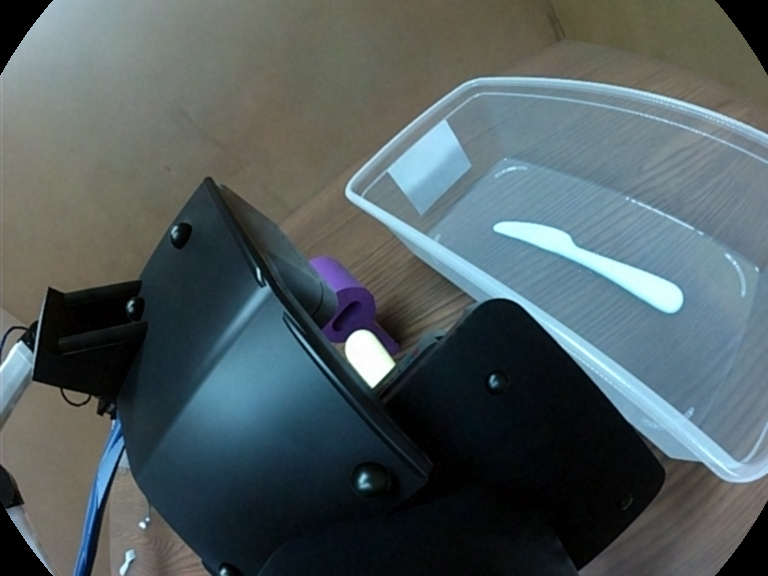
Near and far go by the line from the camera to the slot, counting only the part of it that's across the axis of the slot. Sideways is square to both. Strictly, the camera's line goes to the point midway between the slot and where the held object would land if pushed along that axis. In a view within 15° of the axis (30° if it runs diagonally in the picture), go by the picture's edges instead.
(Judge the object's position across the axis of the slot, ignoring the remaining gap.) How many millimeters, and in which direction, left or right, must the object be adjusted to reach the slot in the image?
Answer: 5.4 mm, right

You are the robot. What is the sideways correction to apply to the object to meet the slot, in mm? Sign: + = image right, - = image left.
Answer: +5.4 mm

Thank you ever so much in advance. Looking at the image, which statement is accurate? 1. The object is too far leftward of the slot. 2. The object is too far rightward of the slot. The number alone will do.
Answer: 1

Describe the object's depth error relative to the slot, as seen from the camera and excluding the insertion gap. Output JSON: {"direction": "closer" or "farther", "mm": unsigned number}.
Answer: {"direction": "farther", "mm": 2.1}

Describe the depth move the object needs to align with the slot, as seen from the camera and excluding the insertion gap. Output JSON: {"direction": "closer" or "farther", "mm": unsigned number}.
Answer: {"direction": "closer", "mm": 2.1}

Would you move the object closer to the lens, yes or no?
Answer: Yes
